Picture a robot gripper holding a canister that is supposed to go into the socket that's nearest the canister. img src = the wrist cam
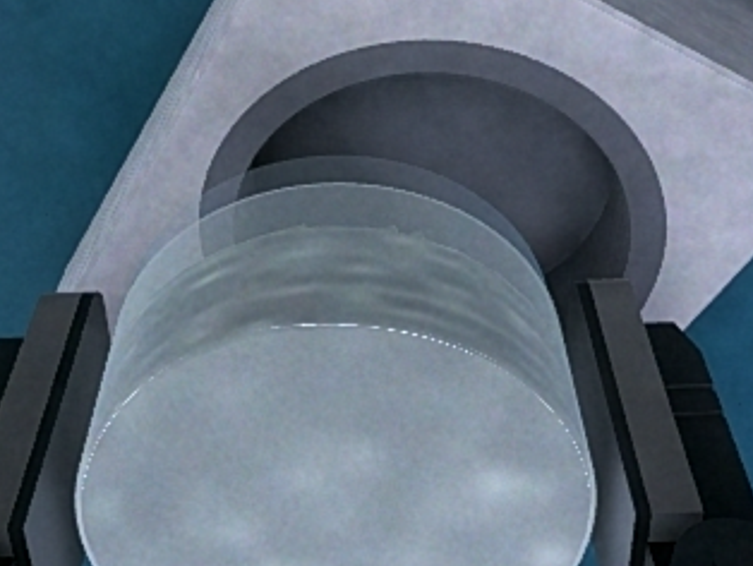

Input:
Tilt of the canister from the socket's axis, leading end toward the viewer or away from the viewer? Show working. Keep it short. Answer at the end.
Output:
Leading end at (339, 332)
30 mm back along its center line: (337, 519)
If it were straight, that would be at (318, 526)
The difference has a component of 7.6 px toward the viewer
At about 6.03 px/mm, that's 7.6 / 6.03 = 1.3 mm
Its tail end leans asin(1.3 / 30) = 2° that way, so its leading end points away from the viewer
Final answer: Away
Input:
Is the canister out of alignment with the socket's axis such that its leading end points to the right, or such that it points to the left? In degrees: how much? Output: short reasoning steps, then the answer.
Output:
Leading end at (339, 332)
30 mm back along its center line: (337, 519)
If it were straight, that would be at (318, 526)
The difference has a component of 18.0 px to the right
At about 9.08 px/mm, that's 18.0 / 9.08 = 2.0 mm
Its tail end leans asin(2.0 / 30) = 4° that way, so its leading end points to the left
Final answer: 4 degrees left
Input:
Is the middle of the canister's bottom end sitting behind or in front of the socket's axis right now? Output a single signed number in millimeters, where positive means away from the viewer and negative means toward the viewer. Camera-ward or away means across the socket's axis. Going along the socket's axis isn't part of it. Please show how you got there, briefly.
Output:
Leading end at (339, 332), socket at (430, 241)
Gap along the axis ≈ 18.8 mm
Pushed straight in, it lands at (349, 241)
Its miss has a component of 4.8 px away from the viewer
Scale that way ≈ 5.36 px/mm
Offset = 4.8 / 5.36 = 0.9 mm
Final answer: +0.9
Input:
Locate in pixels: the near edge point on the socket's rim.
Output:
(444, 72)
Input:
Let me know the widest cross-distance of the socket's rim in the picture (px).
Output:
397
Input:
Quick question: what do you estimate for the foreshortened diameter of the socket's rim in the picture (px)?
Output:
311
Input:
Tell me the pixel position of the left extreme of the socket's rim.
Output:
(233, 228)
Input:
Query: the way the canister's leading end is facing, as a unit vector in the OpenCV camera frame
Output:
[-0.02, -0.46, 0.89]
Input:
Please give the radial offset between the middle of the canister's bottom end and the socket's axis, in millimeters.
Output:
11.8
